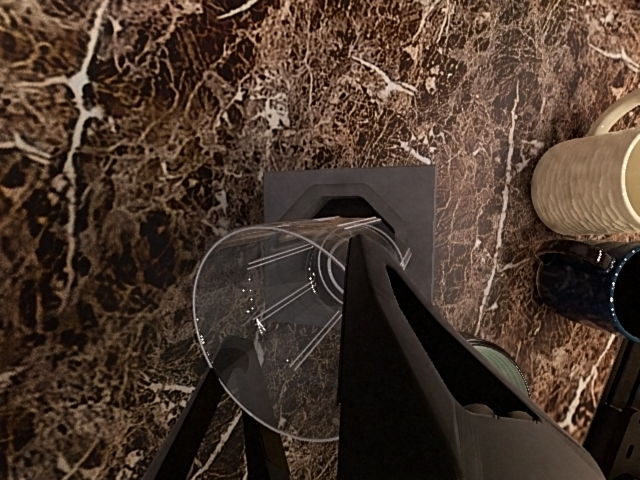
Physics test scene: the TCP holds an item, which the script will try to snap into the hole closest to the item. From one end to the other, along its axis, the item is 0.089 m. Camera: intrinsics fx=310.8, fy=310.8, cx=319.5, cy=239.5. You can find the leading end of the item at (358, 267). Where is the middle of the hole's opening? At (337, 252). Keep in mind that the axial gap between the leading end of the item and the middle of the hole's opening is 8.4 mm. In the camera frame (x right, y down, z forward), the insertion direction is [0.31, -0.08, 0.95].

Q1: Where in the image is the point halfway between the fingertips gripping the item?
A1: (292, 298)

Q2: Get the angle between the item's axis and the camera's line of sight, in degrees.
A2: 27

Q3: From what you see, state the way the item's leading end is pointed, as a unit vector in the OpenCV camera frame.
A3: [0.45, -0.21, 0.87]

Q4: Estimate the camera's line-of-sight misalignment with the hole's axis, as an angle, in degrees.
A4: 16

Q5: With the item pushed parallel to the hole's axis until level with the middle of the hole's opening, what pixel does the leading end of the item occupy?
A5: (361, 265)

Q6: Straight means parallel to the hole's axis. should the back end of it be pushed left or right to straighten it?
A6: right

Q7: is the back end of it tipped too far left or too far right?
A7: left

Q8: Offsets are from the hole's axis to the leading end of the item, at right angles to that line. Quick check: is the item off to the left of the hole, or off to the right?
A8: It's off to the right.

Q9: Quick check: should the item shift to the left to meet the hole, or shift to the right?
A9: It should shift to the left.

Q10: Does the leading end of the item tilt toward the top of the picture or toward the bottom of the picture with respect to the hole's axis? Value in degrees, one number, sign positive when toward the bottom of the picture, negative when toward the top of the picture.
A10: -8

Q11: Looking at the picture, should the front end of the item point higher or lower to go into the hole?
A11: lower

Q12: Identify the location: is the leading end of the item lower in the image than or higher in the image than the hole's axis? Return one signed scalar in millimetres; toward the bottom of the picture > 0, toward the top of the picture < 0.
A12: 8

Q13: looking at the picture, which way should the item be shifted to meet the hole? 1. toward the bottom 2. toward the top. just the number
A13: 2

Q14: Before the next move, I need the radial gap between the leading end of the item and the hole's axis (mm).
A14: 18
